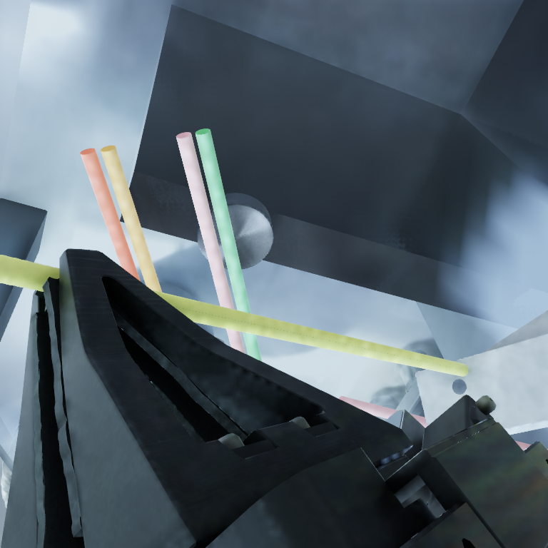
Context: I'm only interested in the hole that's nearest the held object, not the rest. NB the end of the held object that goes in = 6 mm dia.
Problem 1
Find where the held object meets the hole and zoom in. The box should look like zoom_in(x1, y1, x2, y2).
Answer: zoom_in(400, 320, 500, 420)
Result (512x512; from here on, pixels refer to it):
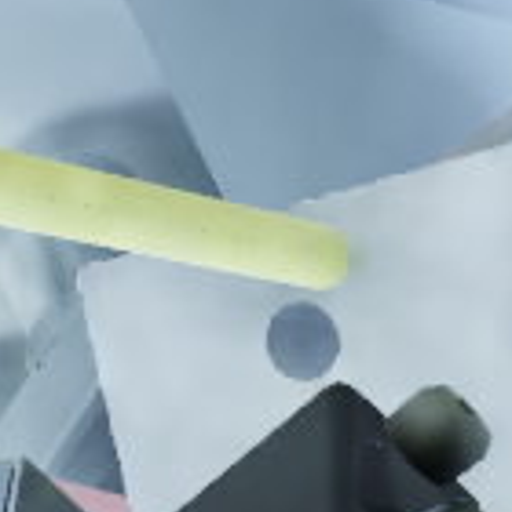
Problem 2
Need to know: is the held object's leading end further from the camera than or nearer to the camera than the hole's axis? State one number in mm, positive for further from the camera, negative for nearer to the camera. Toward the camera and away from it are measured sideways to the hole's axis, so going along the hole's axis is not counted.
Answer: -3
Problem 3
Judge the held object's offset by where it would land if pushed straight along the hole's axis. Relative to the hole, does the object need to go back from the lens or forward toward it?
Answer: Back from the lens, 3 mm.
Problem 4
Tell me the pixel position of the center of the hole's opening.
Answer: [302, 341]
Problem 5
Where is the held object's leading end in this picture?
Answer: [318, 256]
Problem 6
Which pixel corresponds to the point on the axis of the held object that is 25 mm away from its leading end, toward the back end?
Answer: [186, 227]
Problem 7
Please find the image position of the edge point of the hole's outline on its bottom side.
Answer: [297, 381]
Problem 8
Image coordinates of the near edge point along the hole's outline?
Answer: [340, 347]
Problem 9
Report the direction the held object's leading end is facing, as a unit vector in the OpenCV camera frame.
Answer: [0.67, 0.21, 0.71]
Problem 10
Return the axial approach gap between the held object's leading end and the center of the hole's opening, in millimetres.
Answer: 4
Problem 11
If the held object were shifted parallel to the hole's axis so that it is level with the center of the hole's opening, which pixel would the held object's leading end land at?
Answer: [339, 260]
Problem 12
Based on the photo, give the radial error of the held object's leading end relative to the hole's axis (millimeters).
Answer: 8
